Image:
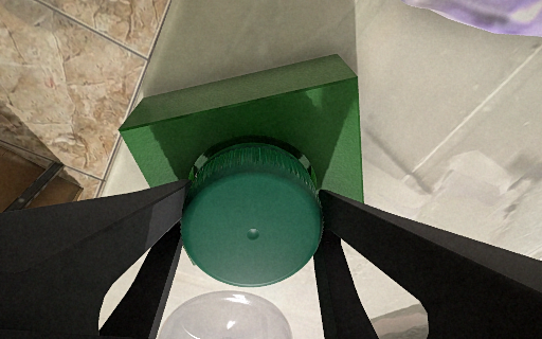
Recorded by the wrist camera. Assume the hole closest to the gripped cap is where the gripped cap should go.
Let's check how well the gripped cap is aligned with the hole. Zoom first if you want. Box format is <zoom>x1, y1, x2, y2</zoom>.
<zoom>140, 70, 380, 310</zoom>
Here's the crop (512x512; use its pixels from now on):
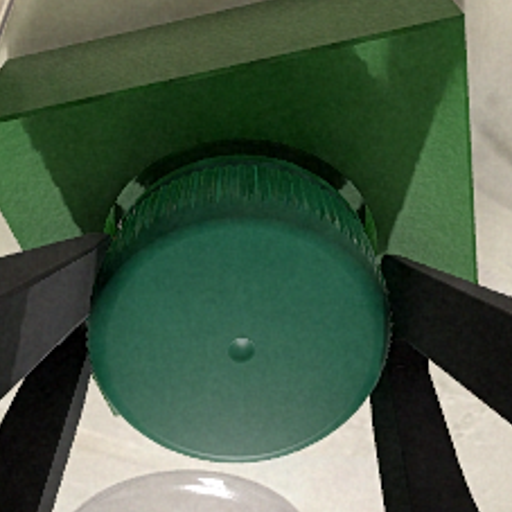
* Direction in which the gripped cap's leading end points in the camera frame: [-0.07, -0.36, 0.93]

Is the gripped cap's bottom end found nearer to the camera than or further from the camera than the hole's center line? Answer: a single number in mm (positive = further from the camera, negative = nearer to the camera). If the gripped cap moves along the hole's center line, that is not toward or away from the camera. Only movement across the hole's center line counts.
+0.7

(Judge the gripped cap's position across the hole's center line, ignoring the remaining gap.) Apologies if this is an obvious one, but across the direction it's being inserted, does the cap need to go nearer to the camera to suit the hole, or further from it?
nearer

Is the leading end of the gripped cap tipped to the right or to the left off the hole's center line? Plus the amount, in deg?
Left, 1°
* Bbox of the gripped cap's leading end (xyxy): [105, 155, 373, 395]
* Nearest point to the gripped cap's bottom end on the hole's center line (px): (241, 280)
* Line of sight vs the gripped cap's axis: 27°
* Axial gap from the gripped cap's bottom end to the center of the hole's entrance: 5.4 mm
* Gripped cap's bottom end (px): (241, 283)
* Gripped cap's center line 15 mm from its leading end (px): (243, 333)
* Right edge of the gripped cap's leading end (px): (373, 281)
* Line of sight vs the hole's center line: 38°
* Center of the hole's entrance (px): (241, 259)
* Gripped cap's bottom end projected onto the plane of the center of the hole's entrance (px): (241, 262)

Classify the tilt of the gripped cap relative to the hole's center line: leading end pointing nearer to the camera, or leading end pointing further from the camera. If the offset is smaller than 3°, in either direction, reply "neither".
Further
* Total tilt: 13°
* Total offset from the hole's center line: 0.7 mm
